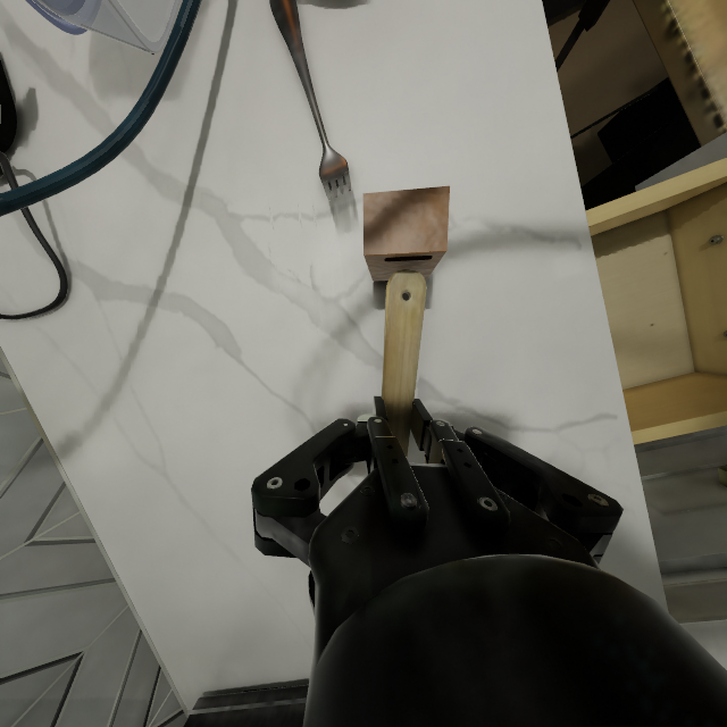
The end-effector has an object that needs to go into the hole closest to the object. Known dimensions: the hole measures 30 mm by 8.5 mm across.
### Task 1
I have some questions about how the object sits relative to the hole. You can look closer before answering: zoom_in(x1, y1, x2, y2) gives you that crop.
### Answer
zoom_in(290, 210, 480, 400)
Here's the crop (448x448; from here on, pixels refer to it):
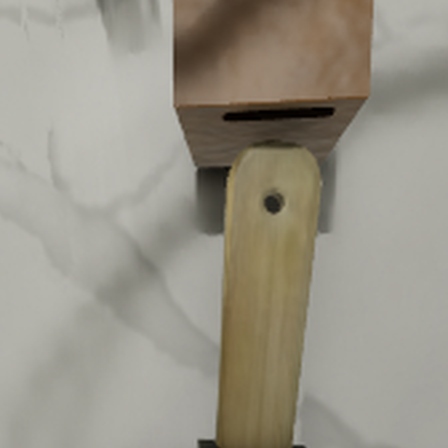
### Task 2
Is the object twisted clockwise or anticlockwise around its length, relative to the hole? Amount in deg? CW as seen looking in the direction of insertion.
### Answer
clockwise, 8°
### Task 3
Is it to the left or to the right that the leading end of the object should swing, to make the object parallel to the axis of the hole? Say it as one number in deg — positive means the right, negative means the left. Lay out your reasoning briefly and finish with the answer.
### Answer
Leading end at (277, 141)
50 mm back along its center line: (262, 311)
If it were straight, that would be at (274, 311)
The difference has a component of 11.6 px to the left
At about 3.25 px/mm, that's 11.6 / 3.25 = 3.6 mm
Its tail end leans asin(3.6 / 50) = 4° that way, so its leading end points to the right
Final answer: -4
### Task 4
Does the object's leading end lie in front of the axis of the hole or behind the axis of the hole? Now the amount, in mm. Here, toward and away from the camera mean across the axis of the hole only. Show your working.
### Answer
Leading end at (277, 141), hole at (277, 114)
Gap along the axis ≈ 3.9 mm
Pushed straight in, it lands at (277, 128)
Its miss has a component of 13.4 px away from the viewer
Scale that way ≈ 1.12 px/mm
Offset = 13.4 / 1.12 = 12.0 mm
Final answer: behind, 12.0 mm
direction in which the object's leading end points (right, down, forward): [0.06, -0.99, -0.16]
